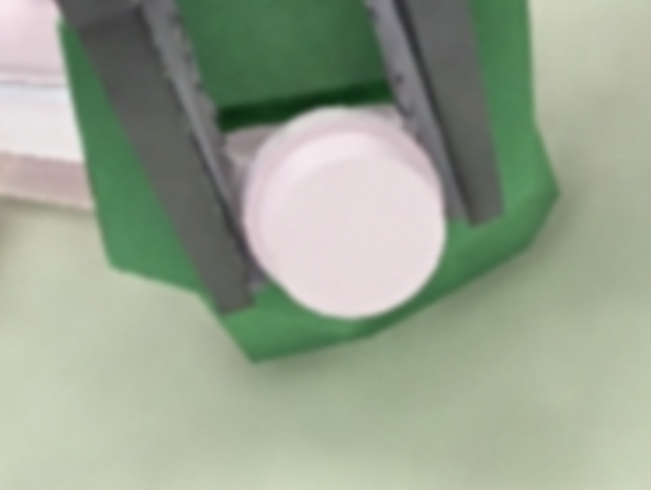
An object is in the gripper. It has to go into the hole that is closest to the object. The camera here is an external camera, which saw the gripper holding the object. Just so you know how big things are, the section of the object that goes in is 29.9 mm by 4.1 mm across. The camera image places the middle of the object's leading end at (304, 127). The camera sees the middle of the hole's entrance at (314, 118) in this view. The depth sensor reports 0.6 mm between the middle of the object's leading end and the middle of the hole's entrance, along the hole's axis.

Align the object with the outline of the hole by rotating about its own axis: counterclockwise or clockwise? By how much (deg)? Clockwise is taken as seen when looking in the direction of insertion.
clockwise, 1 deg

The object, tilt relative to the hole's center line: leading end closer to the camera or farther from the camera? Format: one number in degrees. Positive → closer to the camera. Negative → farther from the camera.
-6

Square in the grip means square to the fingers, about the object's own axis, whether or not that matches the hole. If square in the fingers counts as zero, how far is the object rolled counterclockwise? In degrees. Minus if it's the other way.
-9

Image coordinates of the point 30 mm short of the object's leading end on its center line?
(341, 206)

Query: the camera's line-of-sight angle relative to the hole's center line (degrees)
25 deg

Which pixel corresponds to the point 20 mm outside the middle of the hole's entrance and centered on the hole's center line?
(342, 181)

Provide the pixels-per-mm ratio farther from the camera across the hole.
6.5

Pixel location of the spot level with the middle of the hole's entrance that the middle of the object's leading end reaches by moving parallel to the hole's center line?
(303, 125)

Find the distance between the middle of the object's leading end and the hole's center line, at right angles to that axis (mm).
2 mm
